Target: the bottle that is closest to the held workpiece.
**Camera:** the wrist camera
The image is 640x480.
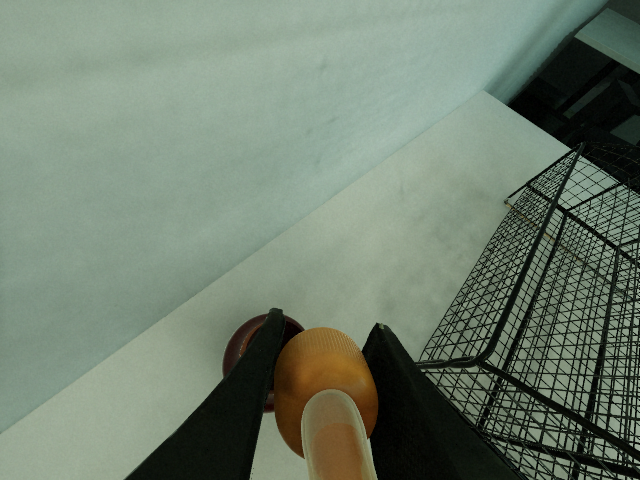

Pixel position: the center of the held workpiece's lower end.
[320, 372]
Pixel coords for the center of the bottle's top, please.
[277, 352]
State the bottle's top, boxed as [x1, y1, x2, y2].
[244, 319, 309, 390]
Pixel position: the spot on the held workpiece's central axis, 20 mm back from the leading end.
[328, 409]
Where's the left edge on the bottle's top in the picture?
[244, 352]
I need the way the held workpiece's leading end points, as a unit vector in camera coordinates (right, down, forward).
[-0.11, 0.04, 0.99]
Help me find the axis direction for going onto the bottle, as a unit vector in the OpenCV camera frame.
[-0.23, 0.48, 0.85]
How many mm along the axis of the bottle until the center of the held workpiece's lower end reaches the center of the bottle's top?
Can't tell exactly when looking along the axis: probably 3 to 14 mm. A side view would help.
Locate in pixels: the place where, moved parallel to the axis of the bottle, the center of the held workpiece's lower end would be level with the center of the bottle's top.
[316, 372]
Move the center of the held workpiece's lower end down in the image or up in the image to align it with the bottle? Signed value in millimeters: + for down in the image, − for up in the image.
-7
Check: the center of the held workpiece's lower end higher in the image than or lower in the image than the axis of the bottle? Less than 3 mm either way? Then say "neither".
Lower
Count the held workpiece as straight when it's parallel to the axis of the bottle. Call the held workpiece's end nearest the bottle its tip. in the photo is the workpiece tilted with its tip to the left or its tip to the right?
right
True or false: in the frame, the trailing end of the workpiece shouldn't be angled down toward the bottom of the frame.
True
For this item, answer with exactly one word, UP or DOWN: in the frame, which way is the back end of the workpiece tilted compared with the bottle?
DOWN
